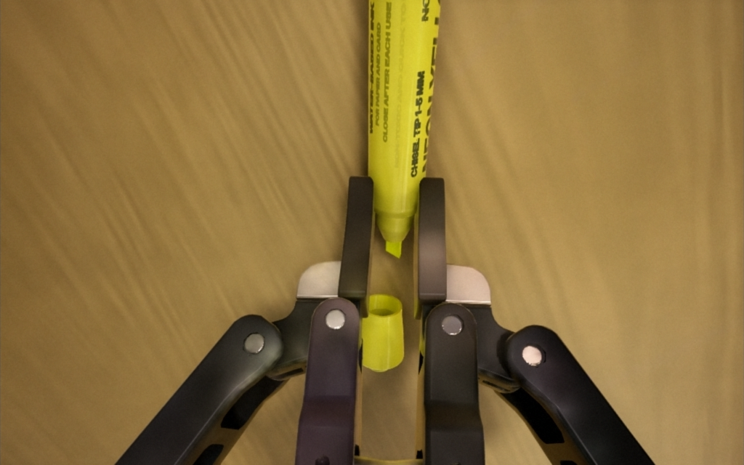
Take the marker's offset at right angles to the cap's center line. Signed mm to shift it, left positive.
4.0 mm
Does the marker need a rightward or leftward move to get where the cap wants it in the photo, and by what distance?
Leftward, 4.0 mm
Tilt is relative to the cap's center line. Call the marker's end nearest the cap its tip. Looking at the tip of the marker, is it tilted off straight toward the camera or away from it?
Away
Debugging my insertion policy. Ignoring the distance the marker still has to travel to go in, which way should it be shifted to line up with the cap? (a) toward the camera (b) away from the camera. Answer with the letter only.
b
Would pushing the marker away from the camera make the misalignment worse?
No
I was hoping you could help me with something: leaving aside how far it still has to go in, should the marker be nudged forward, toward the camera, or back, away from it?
back
